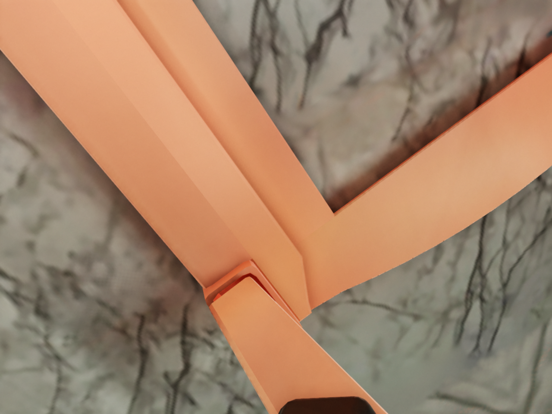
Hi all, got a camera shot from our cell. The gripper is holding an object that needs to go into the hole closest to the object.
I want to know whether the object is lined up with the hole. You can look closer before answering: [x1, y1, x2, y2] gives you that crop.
[140, 184, 370, 414]
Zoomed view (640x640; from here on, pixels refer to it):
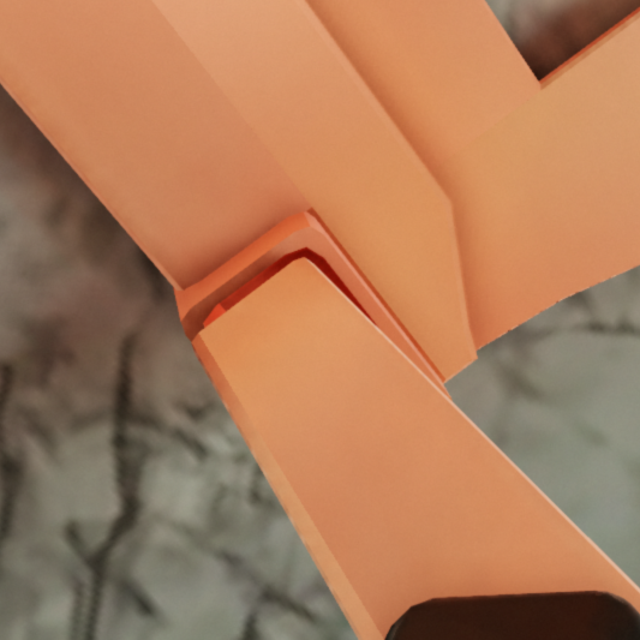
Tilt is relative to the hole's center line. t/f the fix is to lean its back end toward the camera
false
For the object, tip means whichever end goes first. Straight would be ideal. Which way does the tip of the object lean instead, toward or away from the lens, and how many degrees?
Away from the lens, 5°
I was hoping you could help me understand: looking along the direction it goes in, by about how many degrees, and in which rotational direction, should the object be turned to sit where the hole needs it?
3° counterclockwise
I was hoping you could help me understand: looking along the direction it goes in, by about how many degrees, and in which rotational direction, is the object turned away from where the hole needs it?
3° clockwise
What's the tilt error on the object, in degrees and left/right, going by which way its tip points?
7° left
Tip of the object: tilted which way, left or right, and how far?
7° to the left
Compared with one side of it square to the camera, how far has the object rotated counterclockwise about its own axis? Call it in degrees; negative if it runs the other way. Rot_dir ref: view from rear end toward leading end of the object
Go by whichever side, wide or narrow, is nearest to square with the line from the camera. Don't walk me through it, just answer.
-1
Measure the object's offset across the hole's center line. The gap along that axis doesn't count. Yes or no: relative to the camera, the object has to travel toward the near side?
No
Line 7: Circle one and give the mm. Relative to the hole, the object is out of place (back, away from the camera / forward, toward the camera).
Forward, toward the camera, 2 mm
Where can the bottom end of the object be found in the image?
(317,393)
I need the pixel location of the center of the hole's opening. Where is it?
(323,368)
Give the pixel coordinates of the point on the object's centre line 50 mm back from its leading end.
(451,570)
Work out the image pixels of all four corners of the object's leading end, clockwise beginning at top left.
(186,342), (305,251), (438,441), (329,530)
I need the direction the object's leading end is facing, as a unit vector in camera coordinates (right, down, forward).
[-0.32, -0.14, 0.94]
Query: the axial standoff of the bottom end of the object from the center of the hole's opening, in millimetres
9 mm
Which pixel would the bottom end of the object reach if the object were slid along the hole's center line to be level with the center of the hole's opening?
(305,363)
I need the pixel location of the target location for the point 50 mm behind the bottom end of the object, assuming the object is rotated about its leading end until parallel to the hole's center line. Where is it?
(409,632)
